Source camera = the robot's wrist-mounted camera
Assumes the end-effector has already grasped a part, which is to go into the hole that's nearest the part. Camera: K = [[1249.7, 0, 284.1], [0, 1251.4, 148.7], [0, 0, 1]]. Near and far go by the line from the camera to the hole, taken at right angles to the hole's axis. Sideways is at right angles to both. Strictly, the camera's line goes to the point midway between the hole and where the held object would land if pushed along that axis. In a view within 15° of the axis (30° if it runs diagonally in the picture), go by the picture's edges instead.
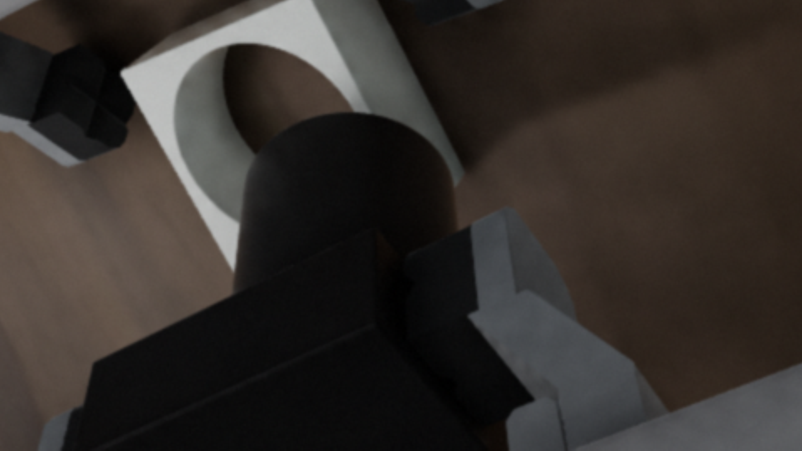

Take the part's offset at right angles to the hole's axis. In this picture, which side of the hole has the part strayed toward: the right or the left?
It has strayed toward the right.

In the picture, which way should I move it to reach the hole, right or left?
left

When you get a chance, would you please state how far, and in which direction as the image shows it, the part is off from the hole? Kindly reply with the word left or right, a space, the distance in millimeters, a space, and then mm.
right 16.7 mm

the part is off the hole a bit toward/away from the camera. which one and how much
toward, 14.5 mm

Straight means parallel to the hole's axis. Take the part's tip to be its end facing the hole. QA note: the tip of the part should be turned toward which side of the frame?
Right

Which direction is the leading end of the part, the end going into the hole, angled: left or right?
left
